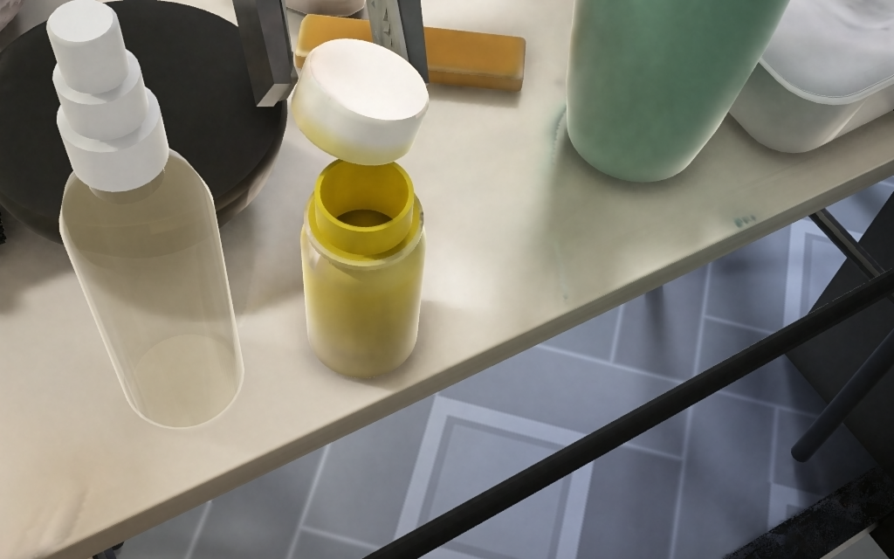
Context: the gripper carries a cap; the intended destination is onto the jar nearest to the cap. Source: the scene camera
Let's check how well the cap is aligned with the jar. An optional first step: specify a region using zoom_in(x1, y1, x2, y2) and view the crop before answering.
zoom_in(240, 0, 500, 260)
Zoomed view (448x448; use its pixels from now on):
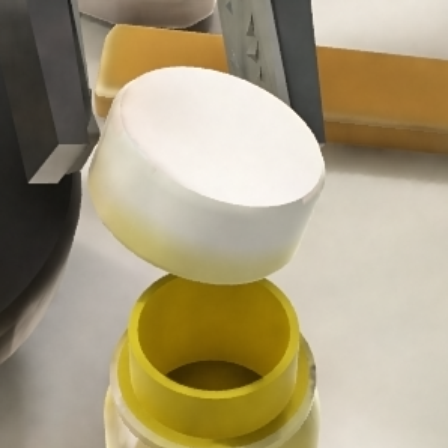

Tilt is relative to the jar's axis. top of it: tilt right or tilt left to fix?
left

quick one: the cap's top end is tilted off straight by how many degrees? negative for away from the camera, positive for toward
-9°

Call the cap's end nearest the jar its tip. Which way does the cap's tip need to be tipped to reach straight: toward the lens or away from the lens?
Away from the lens, by 9°.

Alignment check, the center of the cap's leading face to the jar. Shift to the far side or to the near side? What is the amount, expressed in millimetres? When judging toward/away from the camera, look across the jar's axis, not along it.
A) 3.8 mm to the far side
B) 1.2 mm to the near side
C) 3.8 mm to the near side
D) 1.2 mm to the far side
C

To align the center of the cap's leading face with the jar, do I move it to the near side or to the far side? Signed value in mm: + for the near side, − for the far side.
3.8
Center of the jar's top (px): (214, 329)
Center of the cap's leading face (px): (193, 210)
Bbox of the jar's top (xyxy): [128, 264, 299, 398]
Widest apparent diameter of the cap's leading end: 223 px
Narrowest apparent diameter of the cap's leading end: 134 px
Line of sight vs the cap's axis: 53°
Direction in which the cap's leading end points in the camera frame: [-0.35, 0.64, 0.68]
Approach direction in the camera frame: [-0.07, 0.55, 0.83]
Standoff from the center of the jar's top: 22.3 mm
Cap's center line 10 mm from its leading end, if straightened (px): (193, 161)
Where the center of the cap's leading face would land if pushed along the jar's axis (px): (193, 309)
